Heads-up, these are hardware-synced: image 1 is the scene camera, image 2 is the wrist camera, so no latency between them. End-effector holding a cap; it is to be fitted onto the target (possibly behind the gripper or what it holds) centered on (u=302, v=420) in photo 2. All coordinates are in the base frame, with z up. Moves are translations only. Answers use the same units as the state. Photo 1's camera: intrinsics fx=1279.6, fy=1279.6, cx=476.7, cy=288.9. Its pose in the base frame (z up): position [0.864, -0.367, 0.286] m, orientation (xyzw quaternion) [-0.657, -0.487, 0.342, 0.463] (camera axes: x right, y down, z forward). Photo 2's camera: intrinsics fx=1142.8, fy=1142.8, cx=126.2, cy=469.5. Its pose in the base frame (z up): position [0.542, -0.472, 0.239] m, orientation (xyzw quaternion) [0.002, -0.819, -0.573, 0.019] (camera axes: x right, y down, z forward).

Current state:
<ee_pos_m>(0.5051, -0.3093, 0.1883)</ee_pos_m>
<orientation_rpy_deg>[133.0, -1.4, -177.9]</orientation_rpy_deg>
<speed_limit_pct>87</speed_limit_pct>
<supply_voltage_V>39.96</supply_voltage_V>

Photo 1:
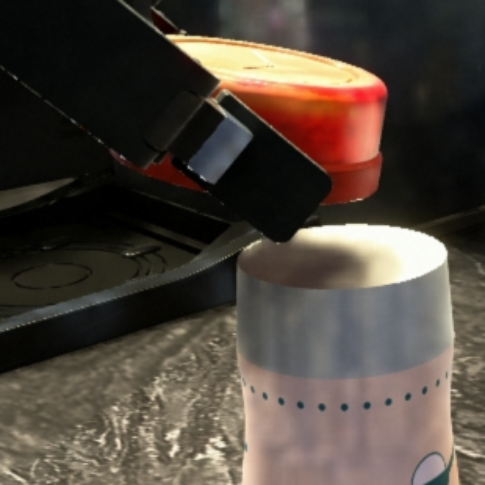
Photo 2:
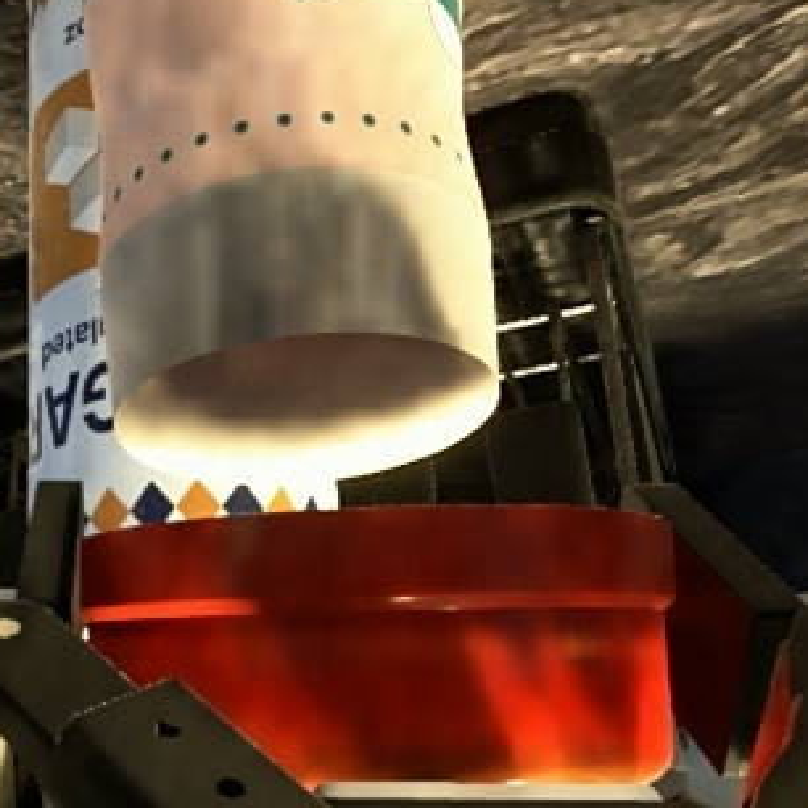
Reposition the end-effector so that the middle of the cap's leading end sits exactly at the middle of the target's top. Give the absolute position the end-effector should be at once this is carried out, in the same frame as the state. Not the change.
(0.5058, -0.2825, 0.1600)
